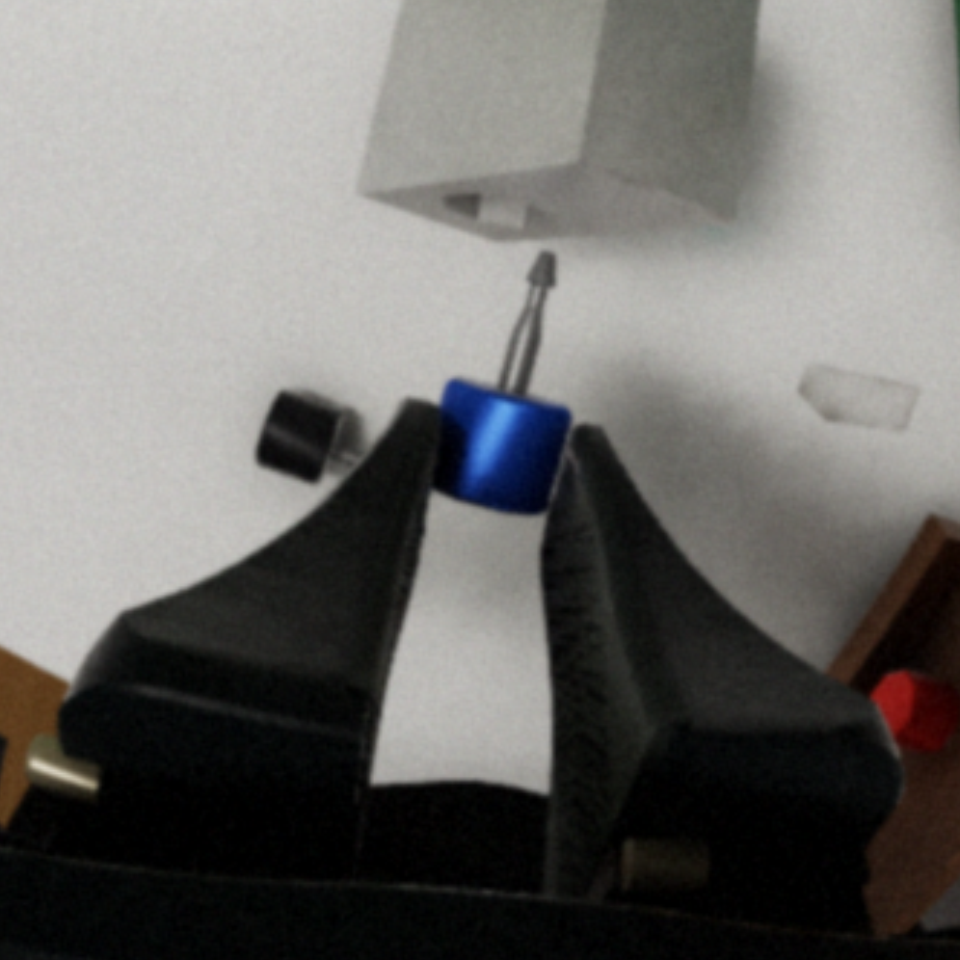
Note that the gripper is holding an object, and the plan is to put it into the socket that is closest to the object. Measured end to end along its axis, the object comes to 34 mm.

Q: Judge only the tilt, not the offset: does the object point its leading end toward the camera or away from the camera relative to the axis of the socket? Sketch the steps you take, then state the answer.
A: If it were straight, the object would be seen about 79° from end-on
It's seen about 85° from end-on
Its back end leans 85 - 79 = 6° away from the camera, so its leading end points toward the camera
Answer: toward
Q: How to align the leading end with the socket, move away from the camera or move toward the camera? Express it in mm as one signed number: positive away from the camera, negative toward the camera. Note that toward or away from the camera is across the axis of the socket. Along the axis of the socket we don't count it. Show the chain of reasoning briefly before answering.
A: Leading end at (548, 252), socket at (500, 212)
Gap along the axis ≈ 5.0 mm
Pushed straight in, it lands at (555, 216)
Its miss has a component of 6.0 px toward the camera
Scale that way ≈ 1.59 px/mm
Offset = 6.0 / 1.59 = 3.8 mm
Answer: 3.8
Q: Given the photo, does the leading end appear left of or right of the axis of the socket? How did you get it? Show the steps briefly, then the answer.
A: Leading end at (548, 252), socket at (500, 212)
Gap along the axis ≈ 5.0 mm
Pushed straight in, it lands at (555, 216)
Its miss has a component of 54.6 px right
Scale that way ≈ 7.3 px/mm
Offset = 54.6 / 7.3 = 7.5 mm
Answer: right
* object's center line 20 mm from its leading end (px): (510, 395)
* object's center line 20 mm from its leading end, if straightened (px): (522, 398)
